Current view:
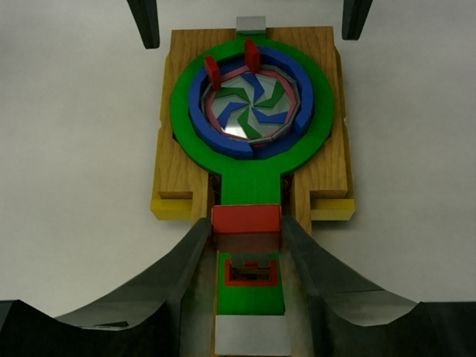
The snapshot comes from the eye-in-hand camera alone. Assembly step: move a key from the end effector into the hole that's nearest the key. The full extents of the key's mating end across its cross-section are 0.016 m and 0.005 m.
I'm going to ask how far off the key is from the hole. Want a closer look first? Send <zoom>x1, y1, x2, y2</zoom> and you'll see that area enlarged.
<zoom>200, 210, 300, 310</zoom>
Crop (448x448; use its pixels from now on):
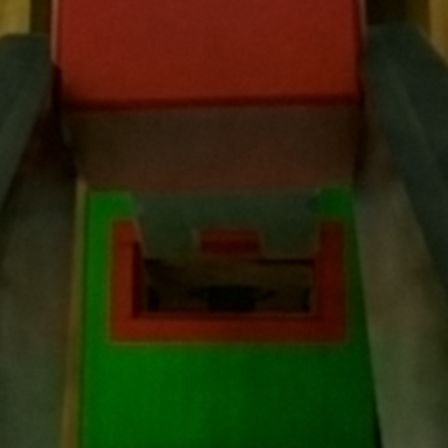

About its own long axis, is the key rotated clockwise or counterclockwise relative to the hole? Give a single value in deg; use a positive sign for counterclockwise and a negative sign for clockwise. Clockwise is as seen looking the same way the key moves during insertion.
+1

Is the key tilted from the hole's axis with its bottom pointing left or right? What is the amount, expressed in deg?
1° right

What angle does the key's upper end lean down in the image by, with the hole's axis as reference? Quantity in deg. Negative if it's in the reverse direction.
-4

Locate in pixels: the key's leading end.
x=231, y=240

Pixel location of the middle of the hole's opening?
x=227, y=280

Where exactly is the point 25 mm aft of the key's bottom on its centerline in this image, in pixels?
x=222, y=157

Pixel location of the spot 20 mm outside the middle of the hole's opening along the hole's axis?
x=222, y=236

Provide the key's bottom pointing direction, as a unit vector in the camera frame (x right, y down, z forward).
[0.06, 0.45, 0.89]

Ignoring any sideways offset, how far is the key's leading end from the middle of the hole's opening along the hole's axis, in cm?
Hard to tell when looking along the axis: about 0.00 to 1.60 cm. A look from the side would settle it.

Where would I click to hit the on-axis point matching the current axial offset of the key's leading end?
x=225, y=266

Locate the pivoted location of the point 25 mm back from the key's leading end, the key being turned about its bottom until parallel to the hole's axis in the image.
x=225, y=176

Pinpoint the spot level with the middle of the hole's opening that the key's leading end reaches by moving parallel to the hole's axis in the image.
x=233, y=255

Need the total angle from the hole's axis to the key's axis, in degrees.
4
